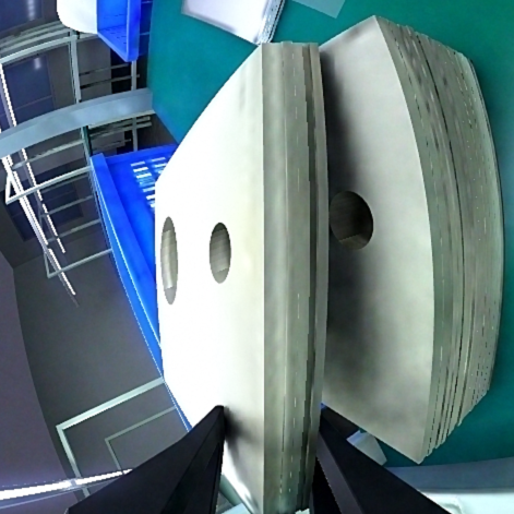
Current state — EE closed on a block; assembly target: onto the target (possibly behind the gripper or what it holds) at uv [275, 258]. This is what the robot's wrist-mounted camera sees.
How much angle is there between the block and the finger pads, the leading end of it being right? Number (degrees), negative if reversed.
60
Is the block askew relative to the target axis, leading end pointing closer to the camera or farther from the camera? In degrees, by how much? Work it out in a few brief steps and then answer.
If it were straight, the block would be seen about 71° from end-on
It's seen about 70° from end-on
Its rear end leans 71 - 70 = 1° closer to the camera, so its leading end points farther from the camera
So: farther, 1°
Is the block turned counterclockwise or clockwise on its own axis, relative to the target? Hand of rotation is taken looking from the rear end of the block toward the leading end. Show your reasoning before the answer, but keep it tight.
Across its leading end, its midline runs from [216, 131] to [222, 415]
Matched to the target, that would run from [219, 129] to [220, 412]
So it's rolled about 2° counterclockwise
So: counterclockwise
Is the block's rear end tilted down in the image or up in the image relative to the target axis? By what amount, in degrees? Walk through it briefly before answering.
Leading end at [216, 275]
10 mm back along its center line: [198, 276]
If it were straight, that would be at [199, 282]
The difference has a component of 5.3 px up in the image
At about 1.94 px/mm, that's 5.3 / 1.94 = 2.7 mm
Its rear end leans asin(2.7 / 10) = 16° that way, so its leading end points down in the image
So: up, 16°
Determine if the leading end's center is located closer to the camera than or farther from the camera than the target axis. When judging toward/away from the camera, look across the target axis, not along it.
farther
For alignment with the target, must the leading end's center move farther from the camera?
no
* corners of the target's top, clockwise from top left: [186, 156], [374, 13], [419, 465], [240, 350]
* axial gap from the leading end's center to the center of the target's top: 25.9 mm
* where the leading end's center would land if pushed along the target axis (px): [258, 261]
